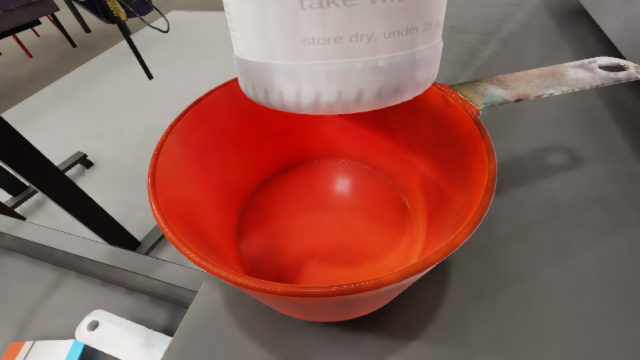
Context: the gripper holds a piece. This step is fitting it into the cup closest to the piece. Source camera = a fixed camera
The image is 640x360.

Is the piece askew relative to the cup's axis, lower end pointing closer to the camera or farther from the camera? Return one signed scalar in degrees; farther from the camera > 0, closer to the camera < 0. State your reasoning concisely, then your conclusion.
If it were straight, the piece would be seen about 60° from end-on
It's seen about 74° from end-on
Its top leans 74 - 60 = 14° farther from the camera, so its lower end points closer to the camera
Answer: -14

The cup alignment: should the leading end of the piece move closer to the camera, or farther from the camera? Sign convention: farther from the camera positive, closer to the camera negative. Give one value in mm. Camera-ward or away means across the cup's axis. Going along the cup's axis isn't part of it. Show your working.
Lower end at (336, 83), cup at (317, 133)
Gap along the axis ≈ 9.7 mm
Pushed straight in, it lands at (337, 112)
Its miss has a component of 19.3 px farther from the camera
Scale that way ≈ 2.06 px/mm
Offset = 19.3 / 2.06 = 9.4 mm
Answer: -9.4

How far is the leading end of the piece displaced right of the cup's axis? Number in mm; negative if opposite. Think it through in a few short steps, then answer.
Lower end at (336, 83), cup at (317, 133)
Gap along the axis ≈ 9.7 mm
Pushed straight in, it lands at (337, 112)
Its miss has a component of 21.0 px right
Scale that way ≈ 3.33 px/mm
Offset = 21.0 / 3.33 = 6.3 mm
Answer: 6.3

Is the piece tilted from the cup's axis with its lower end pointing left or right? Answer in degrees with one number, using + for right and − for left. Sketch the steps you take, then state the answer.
Lower end at (336, 83)
10 mm back along its center line: (334, 45)
If it were straight, that would be at (335, 48)
The difference has a component of 0.3 px right
At about 3.84 px/mm, that's 0.3 / 3.84 = 0.1 mm
Its top leans asin(0.1 / 10) = 1° that way, so its lower end points left
Answer: -1
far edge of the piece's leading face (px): (332, 63)
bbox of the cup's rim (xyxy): [158, 60, 489, 284]
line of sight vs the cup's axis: 51°
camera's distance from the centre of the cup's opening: 8.2 cm
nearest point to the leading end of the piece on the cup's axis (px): (314, 104)
